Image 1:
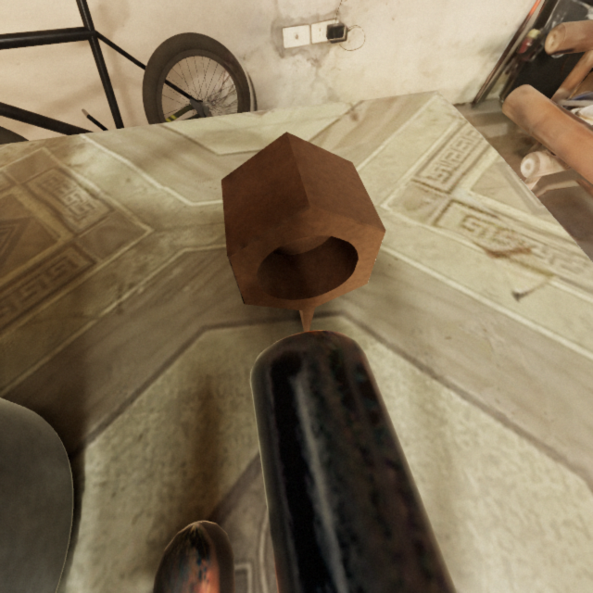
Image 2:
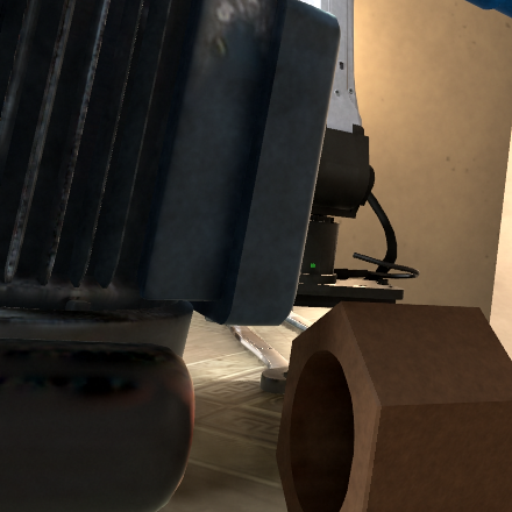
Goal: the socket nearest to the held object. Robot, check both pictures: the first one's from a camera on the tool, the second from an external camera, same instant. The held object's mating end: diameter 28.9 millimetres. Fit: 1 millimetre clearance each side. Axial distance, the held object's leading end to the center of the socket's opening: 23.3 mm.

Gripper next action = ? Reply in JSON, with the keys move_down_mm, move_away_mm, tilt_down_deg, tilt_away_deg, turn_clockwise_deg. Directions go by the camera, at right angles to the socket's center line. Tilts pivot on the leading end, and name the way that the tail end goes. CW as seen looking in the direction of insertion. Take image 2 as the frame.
{"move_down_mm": 2.4, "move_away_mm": -5.8, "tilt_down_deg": 2, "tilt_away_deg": 2, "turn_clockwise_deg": 0}
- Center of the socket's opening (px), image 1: [308, 272]
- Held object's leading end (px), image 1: [302, 347]
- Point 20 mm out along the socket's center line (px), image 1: [323, 331]
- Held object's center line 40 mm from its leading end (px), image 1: [350, 550]
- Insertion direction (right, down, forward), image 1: [-0.19, -0.83, 0.52]
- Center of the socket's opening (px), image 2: [319, 434]
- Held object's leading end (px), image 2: [181, 428]
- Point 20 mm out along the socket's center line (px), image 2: [208, 441]
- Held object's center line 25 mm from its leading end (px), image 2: [16, 432]
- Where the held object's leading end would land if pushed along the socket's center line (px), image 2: [307, 421]
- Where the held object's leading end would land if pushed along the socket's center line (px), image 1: [287, 275]
